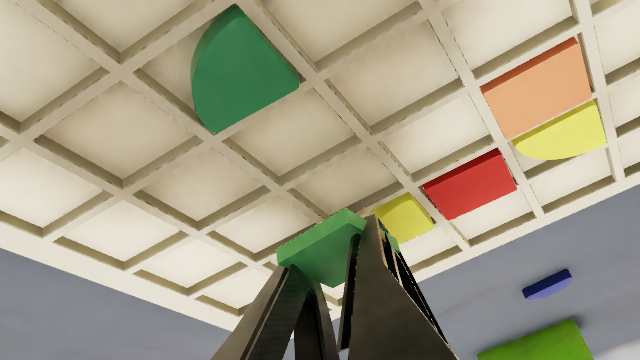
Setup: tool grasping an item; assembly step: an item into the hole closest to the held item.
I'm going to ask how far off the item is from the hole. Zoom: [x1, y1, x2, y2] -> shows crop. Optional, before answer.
[190, 60, 490, 360]
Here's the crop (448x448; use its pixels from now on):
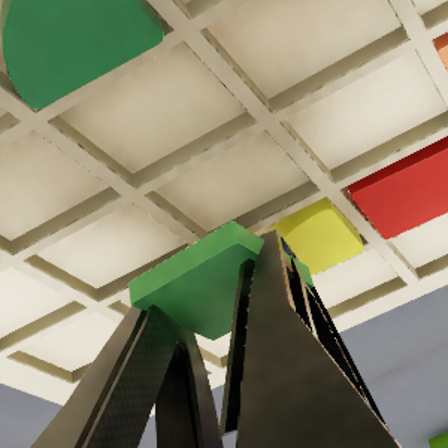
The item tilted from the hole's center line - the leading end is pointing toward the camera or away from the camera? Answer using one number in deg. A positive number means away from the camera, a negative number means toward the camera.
2
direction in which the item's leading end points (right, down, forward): [-0.16, -0.78, 0.61]
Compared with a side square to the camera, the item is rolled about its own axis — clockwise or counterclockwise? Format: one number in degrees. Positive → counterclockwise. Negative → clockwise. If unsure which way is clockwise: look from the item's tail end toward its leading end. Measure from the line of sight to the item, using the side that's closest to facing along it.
32
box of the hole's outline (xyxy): [144, 130, 320, 245]
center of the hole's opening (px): (235, 192)
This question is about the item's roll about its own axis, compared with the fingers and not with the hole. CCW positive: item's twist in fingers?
+9°
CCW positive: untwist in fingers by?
-9°
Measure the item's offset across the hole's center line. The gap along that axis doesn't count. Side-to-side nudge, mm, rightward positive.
7.4 mm
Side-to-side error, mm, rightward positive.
-7.4 mm
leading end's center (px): (219, 274)
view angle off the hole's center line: 56°
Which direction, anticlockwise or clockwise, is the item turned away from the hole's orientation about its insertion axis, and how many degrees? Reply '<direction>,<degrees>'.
anticlockwise,9
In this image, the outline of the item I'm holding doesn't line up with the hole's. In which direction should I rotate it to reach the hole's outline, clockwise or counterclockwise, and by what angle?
Clockwise, 9°.
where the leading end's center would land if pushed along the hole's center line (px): (201, 206)
